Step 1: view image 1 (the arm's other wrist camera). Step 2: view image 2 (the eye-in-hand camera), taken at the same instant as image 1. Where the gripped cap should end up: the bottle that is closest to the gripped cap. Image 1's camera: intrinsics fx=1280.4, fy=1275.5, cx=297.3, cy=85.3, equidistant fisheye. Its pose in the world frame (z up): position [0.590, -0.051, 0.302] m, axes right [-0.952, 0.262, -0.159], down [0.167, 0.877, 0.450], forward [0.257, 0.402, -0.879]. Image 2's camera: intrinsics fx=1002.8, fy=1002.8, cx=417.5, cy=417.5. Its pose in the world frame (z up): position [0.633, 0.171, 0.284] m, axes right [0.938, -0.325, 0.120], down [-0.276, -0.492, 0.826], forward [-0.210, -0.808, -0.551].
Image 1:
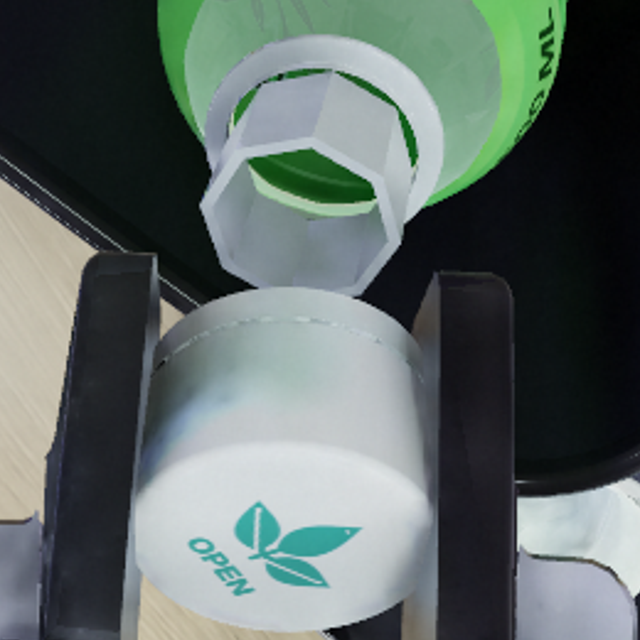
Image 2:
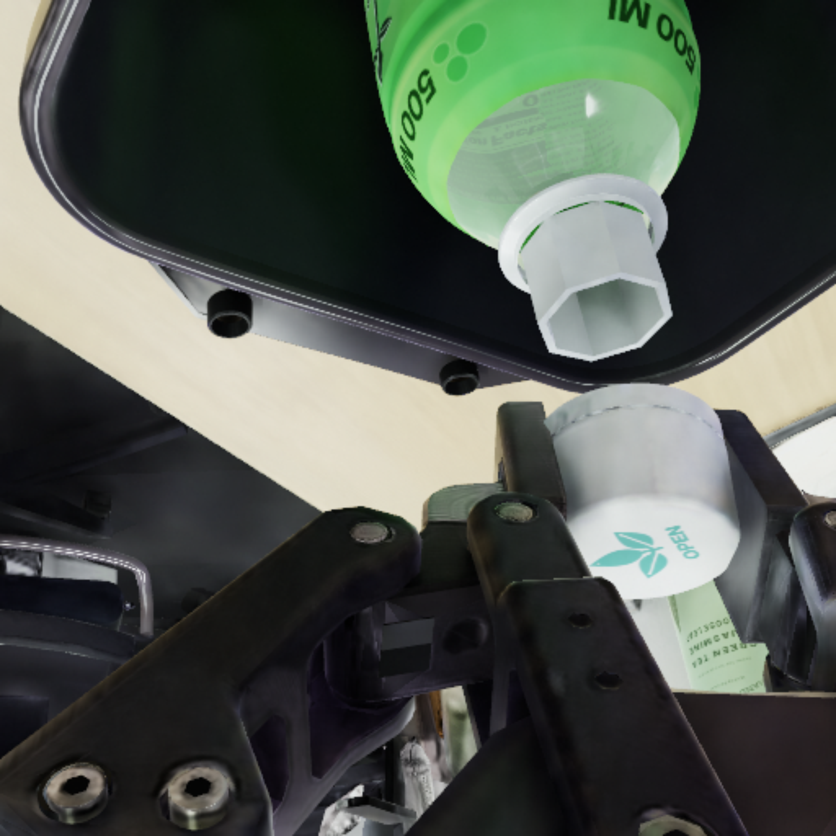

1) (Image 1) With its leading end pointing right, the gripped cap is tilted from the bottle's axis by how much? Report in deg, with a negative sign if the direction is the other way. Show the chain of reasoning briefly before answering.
Leading end at (287, 390)
20 mm back along its center line: (283, 544)
If it were straight, that would be at (251, 529)
The difference has a component of 35.0 px right
At about 10.9 px/mm, that's 35.0 / 10.9 = 3.2 mm
Its tail end leans asin(3.2 / 20) = 9° that way, so its leading end points left
Answer: -9
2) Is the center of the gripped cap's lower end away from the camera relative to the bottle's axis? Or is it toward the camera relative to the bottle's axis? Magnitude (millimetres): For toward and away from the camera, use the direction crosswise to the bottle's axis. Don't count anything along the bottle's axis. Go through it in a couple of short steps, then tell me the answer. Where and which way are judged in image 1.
Image 1: leading end at (287, 390), bottle at (299, 223)
Image 2: leading end at (625, 441), bottle at (605, 319)
Let g be the gap along the axis, d the offset away from image 1's camera, and s the offset to the right in image 1
s ≈ 3.6 mm
In image 1 it looks 17.1 mm out along the axis: 0.56 g + 0.83 d - 0.02 s = 17.1
In image 2 it looks 19.7 mm out along the axis: 0.8 g - 0.53 d - 0.27 s = 19.7
Solving: g = 27.3 mm, d = 2.2 mm
Answer: Away, 2.2 mm
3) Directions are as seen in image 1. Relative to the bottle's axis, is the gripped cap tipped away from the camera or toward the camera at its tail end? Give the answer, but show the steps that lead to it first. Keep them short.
If it were straight, the gripped cap would be seen about 42° from end-on
It's seen about 46° from end-on
Its tail end leans 46 - 42 = 4° away from the camera, so its leading end points toward the camera
Answer: Away
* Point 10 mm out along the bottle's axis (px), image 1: (286, 271)
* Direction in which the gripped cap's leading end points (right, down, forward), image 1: [0.01, -0.54, 0.84]
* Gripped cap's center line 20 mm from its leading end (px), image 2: (639, 549)
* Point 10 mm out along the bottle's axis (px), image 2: (618, 364)
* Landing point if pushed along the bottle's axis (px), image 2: (589, 311)
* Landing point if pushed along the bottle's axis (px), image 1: (325, 246)
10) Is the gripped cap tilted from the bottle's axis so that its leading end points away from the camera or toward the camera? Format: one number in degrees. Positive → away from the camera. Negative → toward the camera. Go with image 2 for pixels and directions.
7
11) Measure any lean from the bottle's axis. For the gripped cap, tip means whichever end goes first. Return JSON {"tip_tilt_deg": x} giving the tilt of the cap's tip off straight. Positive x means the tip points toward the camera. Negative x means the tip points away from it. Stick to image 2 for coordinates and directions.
{"tip_tilt_deg": -7}
